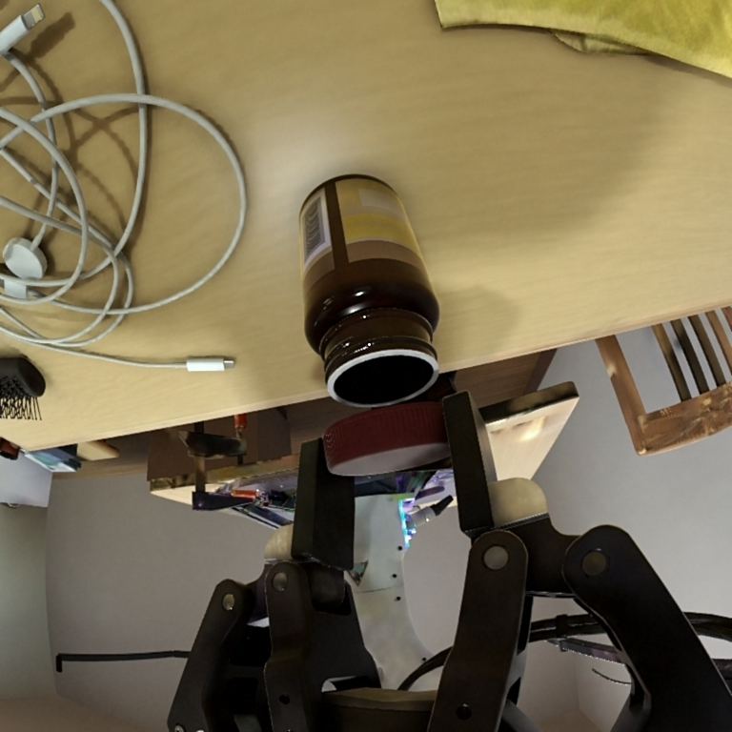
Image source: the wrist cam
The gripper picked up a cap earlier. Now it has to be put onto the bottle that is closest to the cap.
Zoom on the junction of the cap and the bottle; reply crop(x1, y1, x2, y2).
crop(310, 290, 500, 480)
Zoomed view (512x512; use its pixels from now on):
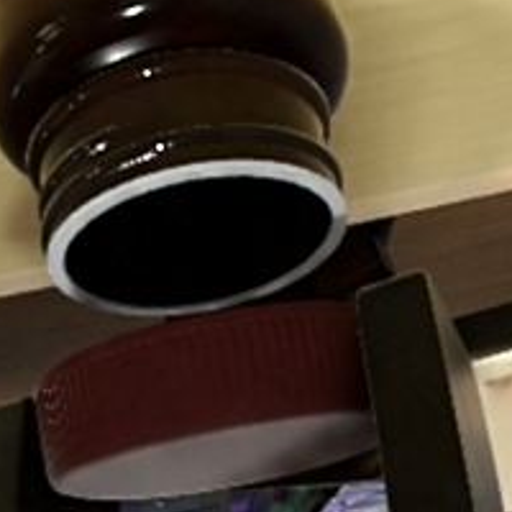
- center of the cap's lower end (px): x=218, y=367
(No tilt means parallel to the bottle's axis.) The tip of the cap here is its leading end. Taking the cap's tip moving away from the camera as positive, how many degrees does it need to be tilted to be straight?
6°
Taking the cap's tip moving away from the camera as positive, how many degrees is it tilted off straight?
-6°
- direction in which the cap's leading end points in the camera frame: [-0.16, -0.90, 0.42]
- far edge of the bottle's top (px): x=211, y=311
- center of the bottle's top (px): x=200, y=250
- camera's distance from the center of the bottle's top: 11.4 cm
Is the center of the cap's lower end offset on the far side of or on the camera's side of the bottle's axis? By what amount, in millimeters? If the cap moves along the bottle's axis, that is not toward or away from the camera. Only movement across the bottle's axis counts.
far side, 2.3 mm
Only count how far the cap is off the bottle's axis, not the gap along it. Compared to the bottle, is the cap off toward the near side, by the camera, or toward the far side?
Toward the far side, 2.3 mm.
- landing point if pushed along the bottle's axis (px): x=197, y=259
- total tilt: 6°
